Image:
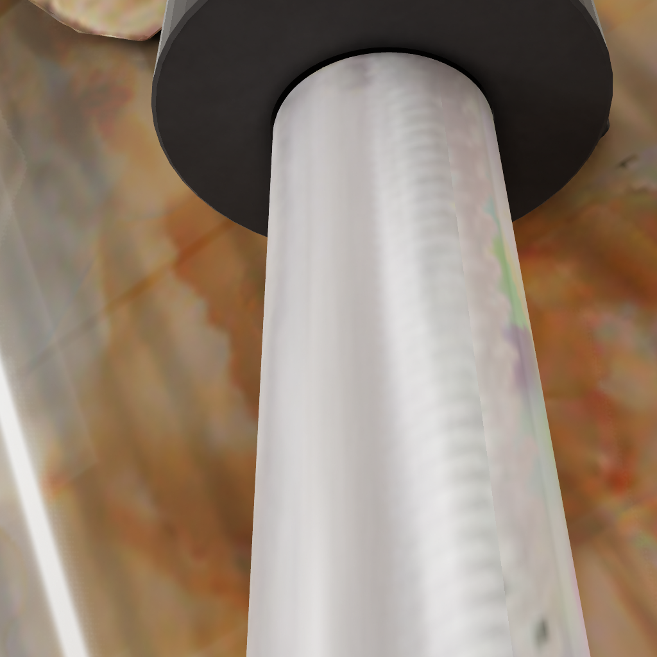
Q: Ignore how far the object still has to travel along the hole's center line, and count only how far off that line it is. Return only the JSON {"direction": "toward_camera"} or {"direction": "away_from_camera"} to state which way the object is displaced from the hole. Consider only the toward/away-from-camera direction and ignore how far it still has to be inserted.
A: {"direction": "toward_camera"}
